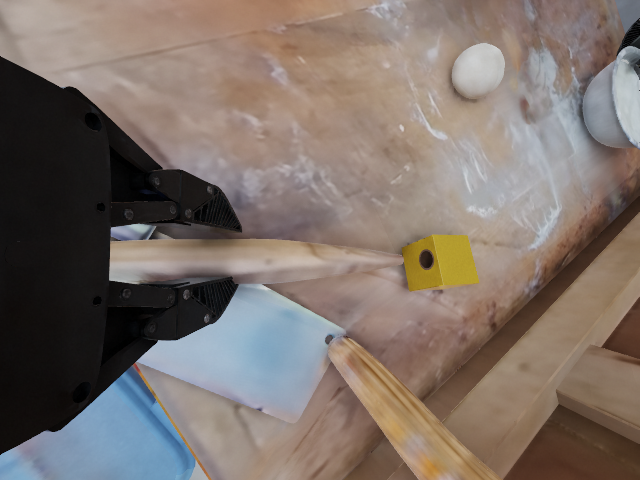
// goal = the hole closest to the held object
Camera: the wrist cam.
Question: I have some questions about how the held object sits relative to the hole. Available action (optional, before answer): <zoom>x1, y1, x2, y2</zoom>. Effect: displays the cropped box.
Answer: <zoom>330, 210, 440, 320</zoom>
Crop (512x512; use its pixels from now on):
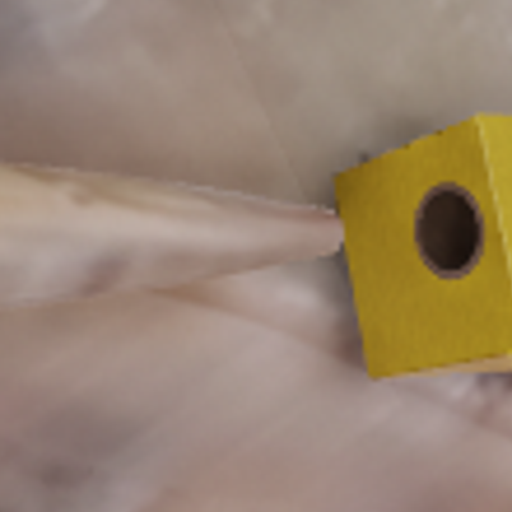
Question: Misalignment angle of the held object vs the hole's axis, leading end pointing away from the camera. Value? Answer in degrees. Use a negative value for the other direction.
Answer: 0
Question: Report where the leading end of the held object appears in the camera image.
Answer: (337, 231)
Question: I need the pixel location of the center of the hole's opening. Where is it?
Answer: (448, 230)
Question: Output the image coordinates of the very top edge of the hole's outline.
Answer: (446, 190)
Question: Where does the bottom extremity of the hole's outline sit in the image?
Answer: (450, 271)
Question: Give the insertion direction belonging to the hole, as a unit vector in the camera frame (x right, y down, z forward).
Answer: [0.93, 0.01, 0.37]
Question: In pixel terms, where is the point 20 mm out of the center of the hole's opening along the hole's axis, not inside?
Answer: (367, 232)
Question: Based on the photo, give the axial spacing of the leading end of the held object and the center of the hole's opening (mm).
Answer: 25.8 mm
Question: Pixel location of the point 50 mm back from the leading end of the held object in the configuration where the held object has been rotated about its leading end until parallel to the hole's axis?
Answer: (109, 235)
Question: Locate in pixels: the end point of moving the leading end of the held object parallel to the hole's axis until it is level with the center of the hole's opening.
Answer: (442, 230)
